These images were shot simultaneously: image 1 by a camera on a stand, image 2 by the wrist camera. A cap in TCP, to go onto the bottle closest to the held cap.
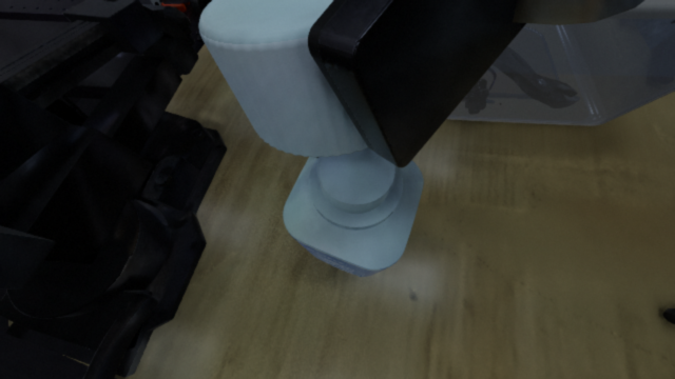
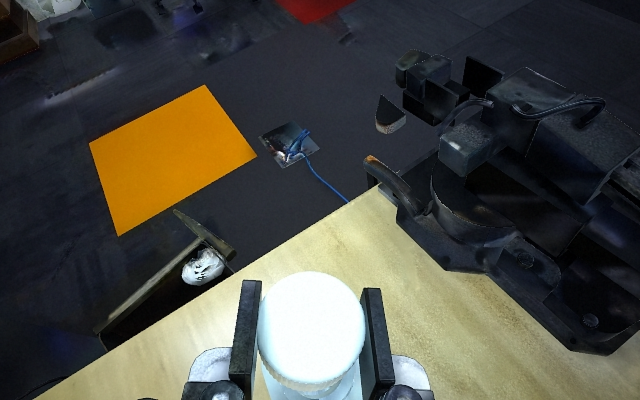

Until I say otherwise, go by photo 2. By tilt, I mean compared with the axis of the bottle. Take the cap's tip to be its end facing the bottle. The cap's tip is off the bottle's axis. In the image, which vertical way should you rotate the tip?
Down

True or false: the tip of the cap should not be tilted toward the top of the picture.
True

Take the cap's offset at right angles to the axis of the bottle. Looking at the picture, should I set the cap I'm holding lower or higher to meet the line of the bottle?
lower

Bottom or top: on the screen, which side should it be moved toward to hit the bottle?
bottom

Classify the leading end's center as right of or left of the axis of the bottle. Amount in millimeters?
Right, 5 mm

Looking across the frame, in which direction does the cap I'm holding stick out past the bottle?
To the right.

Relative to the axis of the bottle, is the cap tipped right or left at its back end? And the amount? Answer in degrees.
Right, 14 deg

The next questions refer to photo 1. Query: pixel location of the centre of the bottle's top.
(355, 168)

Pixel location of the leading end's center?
(336, 93)

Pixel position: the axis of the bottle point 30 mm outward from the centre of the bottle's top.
(359, 109)

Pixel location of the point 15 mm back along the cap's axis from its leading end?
(321, 17)

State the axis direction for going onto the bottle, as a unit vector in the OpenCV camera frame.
[0.04, 0.39, 0.92]

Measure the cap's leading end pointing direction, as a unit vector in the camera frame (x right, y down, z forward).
[0.18, 0.57, 0.80]

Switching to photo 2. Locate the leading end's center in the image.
(308, 336)

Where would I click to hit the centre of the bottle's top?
(311, 362)

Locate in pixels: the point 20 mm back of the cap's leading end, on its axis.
(311, 322)

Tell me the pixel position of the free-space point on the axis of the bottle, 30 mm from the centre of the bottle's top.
(298, 346)

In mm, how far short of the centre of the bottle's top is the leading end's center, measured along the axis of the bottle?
34 mm

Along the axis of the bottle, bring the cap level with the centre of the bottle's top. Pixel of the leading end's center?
(322, 355)

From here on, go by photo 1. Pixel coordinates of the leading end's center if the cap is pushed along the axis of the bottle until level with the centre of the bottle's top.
(341, 164)

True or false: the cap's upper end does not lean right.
true

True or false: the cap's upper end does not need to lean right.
false
